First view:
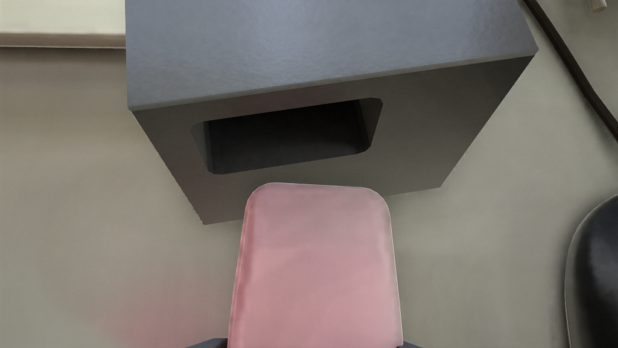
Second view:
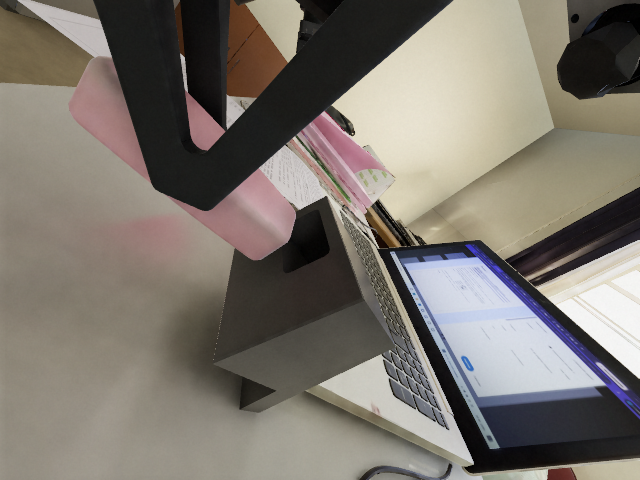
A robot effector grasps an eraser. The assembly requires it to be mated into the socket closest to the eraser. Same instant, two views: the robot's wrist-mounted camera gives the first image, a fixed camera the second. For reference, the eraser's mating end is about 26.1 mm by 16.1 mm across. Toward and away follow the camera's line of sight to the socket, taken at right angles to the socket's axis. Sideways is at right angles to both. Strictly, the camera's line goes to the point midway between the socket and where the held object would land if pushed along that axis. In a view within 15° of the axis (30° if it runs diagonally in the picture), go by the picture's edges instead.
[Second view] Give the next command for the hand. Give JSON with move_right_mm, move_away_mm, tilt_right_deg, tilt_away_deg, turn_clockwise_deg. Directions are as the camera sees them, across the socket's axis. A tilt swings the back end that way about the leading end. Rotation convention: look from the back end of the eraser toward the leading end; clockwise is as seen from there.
{"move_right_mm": 6.6, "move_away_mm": 0.4, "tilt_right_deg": 7, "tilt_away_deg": -13, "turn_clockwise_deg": -7}
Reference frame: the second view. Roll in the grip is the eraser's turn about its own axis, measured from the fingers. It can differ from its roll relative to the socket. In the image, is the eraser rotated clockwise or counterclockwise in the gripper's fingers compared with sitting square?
clockwise
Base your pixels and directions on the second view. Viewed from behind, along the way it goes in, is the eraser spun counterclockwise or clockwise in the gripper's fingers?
clockwise
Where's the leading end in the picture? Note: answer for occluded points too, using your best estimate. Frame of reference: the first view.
(312, 190)
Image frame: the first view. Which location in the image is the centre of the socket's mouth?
(289, 139)
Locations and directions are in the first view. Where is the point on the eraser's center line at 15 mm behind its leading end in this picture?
(311, 282)
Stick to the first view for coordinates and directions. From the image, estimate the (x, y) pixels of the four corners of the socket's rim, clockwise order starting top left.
(186, 123), (385, 95), (369, 152), (210, 176)
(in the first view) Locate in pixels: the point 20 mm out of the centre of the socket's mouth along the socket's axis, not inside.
(310, 261)
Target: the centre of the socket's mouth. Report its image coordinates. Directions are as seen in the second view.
(302, 238)
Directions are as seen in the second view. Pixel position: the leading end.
(279, 237)
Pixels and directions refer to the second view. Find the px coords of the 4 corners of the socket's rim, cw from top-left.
(281, 227), (318, 207), (331, 253), (283, 275)
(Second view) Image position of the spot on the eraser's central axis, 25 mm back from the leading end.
(225, 186)
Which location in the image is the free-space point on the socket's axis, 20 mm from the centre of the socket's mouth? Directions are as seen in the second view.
(273, 199)
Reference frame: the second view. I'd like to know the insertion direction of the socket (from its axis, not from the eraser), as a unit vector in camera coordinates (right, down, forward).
[0.44, 0.64, 0.63]
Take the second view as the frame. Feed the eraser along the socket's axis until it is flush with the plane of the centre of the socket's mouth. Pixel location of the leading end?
(289, 249)
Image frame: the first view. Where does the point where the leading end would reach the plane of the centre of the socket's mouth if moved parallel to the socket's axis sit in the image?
(305, 153)
